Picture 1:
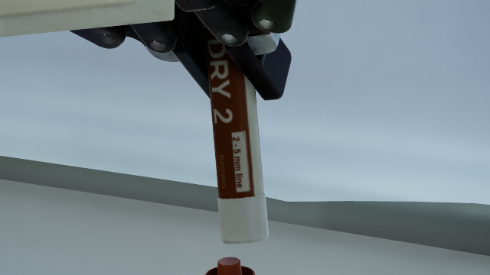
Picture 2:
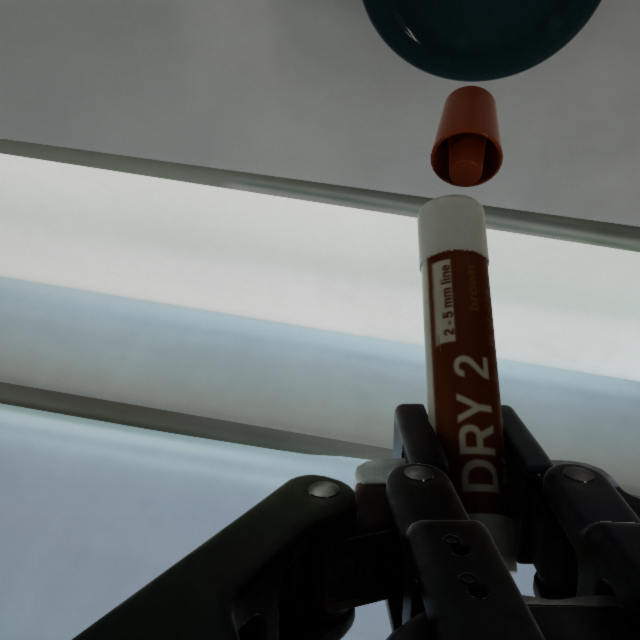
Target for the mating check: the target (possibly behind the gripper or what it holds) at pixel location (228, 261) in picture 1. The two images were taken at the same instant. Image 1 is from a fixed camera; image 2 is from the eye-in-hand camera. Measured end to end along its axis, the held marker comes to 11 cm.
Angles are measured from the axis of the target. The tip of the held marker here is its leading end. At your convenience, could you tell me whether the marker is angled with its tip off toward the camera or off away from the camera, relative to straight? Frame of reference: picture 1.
Toward
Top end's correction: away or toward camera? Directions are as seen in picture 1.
toward
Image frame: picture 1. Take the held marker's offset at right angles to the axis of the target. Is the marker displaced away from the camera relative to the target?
Yes
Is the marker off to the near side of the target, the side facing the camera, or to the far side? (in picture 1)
far
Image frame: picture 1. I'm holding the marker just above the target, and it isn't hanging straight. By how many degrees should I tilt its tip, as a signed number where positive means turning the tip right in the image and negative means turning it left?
-2°
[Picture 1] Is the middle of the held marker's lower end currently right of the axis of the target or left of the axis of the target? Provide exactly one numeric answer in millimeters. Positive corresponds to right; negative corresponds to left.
6.4
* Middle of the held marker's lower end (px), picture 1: (245, 240)
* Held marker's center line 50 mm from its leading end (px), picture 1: (233, 106)
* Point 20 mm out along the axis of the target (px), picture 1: (226, 210)
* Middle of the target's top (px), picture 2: (465, 173)
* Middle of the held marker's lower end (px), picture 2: (450, 212)
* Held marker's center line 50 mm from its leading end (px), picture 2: (463, 389)
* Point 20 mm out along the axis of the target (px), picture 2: (462, 227)
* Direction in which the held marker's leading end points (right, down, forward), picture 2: [0.02, -0.91, 0.42]
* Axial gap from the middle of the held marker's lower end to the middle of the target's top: 4.7 mm
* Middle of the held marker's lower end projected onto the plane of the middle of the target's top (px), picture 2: (451, 200)
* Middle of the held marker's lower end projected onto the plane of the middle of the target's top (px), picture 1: (245, 252)
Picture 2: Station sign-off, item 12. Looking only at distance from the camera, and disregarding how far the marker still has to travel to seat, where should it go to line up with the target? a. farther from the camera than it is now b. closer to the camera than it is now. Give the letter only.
b
